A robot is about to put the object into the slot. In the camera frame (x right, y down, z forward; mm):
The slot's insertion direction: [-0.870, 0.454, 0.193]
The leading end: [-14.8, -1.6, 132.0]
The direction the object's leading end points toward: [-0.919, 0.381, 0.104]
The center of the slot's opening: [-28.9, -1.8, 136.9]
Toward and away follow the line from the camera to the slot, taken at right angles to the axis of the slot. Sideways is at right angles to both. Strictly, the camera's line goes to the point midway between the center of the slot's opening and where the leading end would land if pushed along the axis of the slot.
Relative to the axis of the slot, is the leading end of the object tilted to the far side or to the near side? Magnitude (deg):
Near side, 5 deg

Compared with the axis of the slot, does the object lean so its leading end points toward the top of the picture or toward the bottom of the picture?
Up

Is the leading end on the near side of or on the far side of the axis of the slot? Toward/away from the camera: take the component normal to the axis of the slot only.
Near side

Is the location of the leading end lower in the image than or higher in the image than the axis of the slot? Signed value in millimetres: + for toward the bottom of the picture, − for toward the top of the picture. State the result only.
6.5
